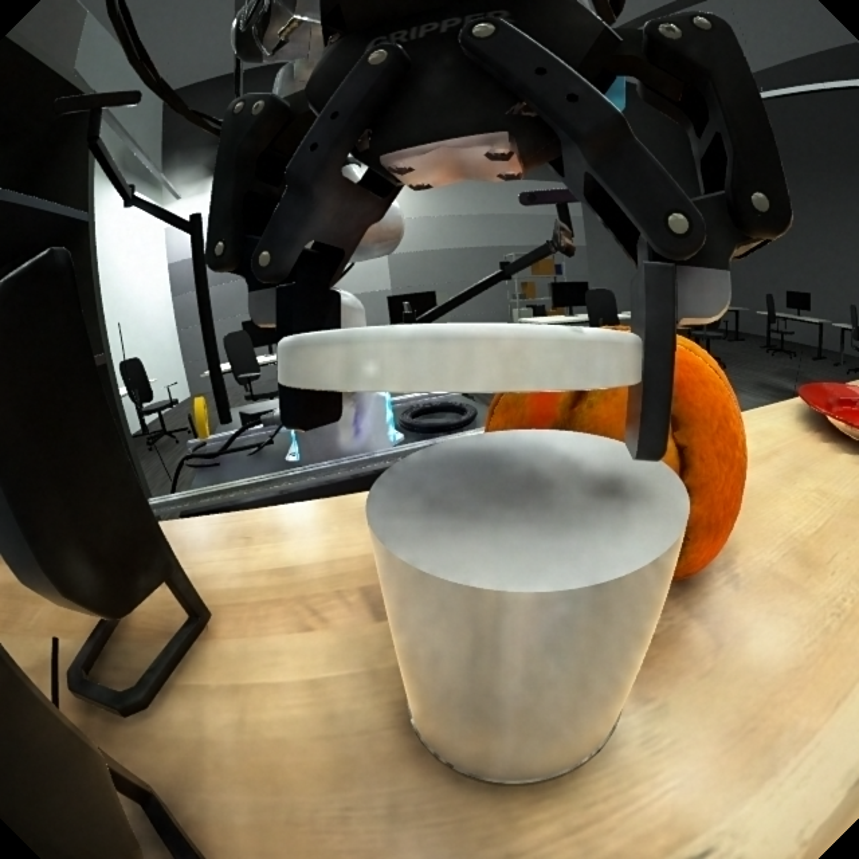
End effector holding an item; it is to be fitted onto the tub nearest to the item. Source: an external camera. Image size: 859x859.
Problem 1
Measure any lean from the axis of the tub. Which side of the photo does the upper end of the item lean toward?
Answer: The right.

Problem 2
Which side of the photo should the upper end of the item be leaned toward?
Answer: The left.

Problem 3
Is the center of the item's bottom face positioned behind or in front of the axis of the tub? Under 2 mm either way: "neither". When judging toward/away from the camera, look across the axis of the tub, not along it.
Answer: Behind

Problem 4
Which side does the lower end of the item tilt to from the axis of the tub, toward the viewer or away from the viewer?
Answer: Toward

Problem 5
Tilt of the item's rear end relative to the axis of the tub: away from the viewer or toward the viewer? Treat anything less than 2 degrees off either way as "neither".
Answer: Away

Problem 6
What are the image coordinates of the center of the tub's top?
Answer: [527, 482]

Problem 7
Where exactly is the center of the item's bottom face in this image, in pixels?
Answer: [459, 371]

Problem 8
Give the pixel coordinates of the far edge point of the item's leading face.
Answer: [467, 363]

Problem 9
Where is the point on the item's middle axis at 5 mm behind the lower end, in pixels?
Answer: [459, 349]

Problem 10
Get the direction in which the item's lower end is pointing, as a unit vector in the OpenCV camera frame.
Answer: [0.02, 0.98, 0.21]

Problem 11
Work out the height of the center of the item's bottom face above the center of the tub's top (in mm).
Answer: 24.6 mm

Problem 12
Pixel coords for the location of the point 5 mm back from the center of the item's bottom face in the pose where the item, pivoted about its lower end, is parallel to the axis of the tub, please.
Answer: [457, 350]

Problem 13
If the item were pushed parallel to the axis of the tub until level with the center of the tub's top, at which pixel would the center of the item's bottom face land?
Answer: [466, 471]

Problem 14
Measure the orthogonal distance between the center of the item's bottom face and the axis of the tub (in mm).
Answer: 16.0 mm
